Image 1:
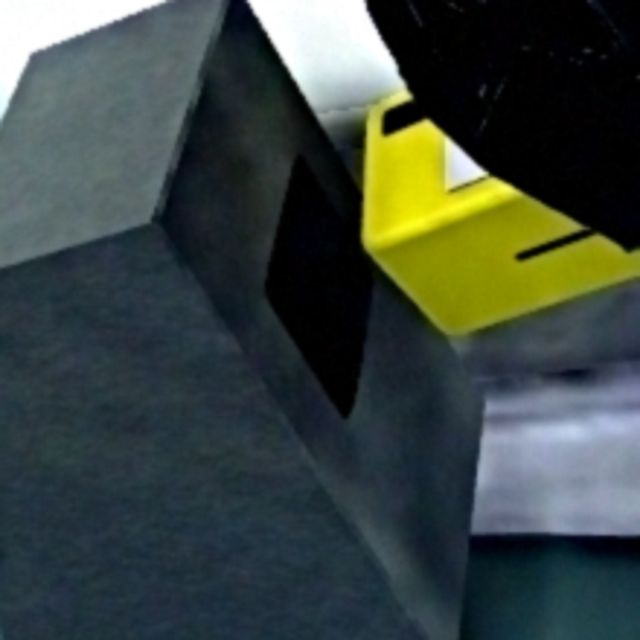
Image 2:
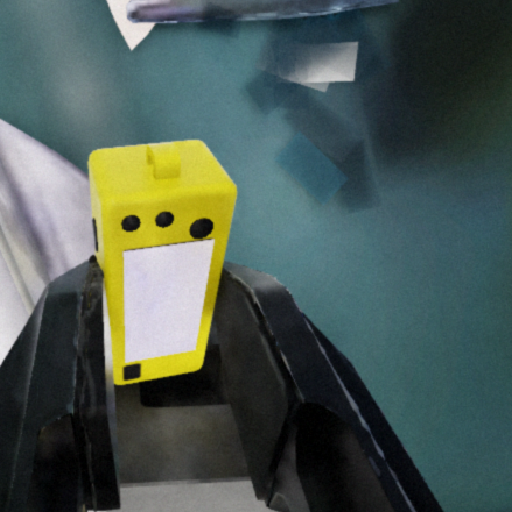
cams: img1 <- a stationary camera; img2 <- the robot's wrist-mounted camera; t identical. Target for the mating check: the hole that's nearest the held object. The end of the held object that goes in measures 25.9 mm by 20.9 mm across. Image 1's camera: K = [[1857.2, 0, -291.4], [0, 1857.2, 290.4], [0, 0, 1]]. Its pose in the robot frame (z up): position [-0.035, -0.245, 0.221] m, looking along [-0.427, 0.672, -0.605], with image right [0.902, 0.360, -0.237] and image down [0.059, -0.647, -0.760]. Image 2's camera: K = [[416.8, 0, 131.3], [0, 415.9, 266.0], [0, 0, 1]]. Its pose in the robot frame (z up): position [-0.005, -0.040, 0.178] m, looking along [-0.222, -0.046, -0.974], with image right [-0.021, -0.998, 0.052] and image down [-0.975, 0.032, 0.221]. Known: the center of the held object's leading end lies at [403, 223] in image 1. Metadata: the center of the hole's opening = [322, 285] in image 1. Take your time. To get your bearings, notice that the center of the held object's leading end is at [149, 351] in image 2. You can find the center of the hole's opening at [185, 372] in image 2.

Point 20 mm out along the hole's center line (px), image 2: [190, 324]
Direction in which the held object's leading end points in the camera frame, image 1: [-0.67, 0.33, 0.67]
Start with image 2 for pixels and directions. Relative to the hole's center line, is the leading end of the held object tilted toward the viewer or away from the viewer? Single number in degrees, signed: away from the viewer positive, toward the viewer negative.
7
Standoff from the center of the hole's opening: 8.4 mm
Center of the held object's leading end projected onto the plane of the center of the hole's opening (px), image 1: [340, 240]
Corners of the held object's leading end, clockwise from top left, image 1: [362, 106], [446, 199], [445, 344], [355, 250]
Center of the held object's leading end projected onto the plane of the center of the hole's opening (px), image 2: [149, 369]
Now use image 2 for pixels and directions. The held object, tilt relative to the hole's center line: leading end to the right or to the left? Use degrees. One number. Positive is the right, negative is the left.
-1
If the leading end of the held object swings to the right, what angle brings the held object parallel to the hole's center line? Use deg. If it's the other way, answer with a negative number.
1
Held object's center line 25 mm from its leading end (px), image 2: [152, 292]
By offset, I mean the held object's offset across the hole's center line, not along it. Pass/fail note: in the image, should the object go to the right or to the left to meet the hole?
To the right
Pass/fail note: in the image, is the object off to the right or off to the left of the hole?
Off to the left
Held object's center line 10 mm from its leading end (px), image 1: [477, 194]
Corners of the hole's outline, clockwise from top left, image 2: [135, 345], [222, 342], [242, 403], [141, 408]
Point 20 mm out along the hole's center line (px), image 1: [482, 243]
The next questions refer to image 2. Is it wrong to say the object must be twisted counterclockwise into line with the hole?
Yes
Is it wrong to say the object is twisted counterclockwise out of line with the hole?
No
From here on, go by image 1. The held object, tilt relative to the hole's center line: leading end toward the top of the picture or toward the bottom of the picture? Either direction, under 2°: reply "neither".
Down
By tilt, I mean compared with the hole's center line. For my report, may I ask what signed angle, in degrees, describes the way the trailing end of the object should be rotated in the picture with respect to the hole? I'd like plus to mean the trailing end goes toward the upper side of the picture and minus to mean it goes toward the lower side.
-6°
